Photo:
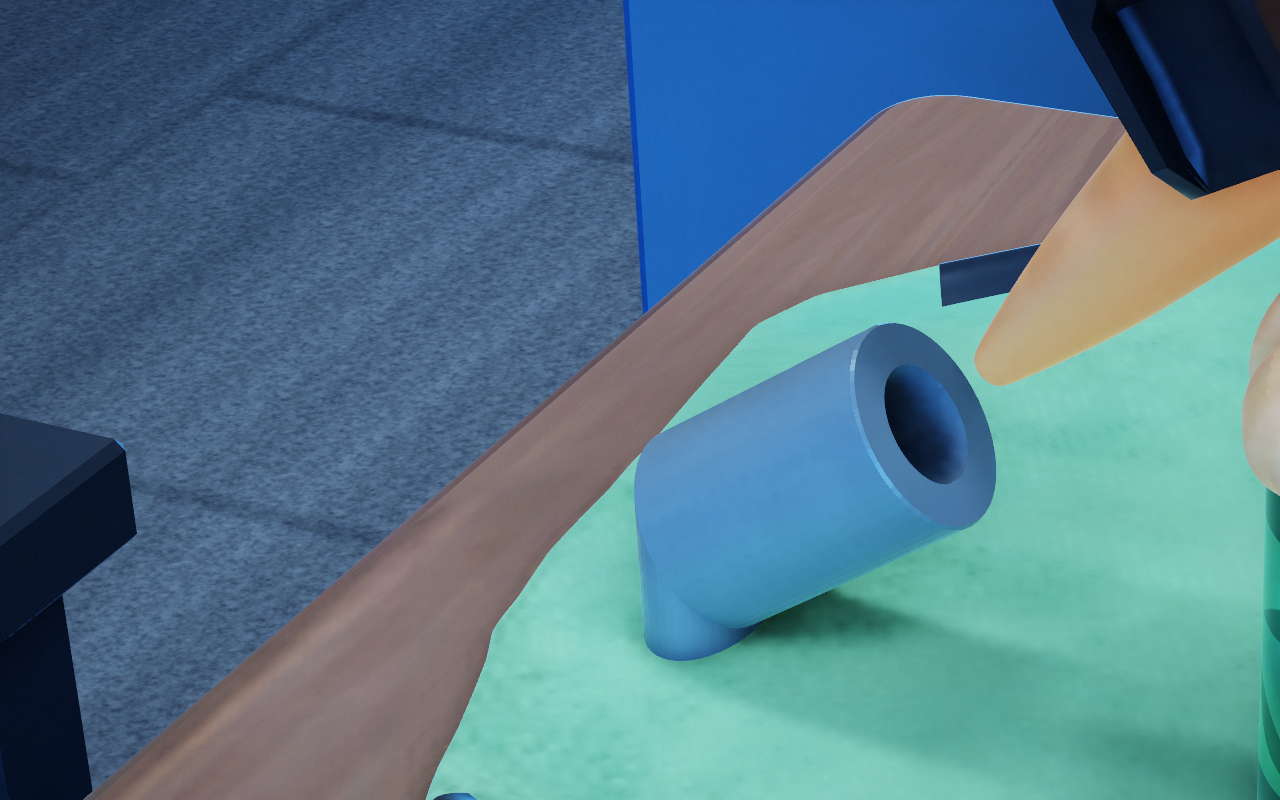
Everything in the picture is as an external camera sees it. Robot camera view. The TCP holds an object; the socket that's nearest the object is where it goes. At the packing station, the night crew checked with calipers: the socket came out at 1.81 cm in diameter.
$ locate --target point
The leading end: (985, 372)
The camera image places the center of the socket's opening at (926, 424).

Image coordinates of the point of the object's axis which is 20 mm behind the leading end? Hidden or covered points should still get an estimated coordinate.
(1080, 290)
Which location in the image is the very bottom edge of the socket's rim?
(954, 482)
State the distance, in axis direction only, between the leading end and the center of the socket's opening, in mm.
11.4
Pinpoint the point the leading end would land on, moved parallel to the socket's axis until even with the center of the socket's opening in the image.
(923, 402)
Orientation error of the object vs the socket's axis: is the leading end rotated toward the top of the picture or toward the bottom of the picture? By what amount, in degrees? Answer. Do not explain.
13 degrees down
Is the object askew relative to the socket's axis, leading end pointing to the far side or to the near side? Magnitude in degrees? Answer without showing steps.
1 degree to the far side
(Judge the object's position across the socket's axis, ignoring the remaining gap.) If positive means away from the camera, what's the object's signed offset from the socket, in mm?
+1.7 mm
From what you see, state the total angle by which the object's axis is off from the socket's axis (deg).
13
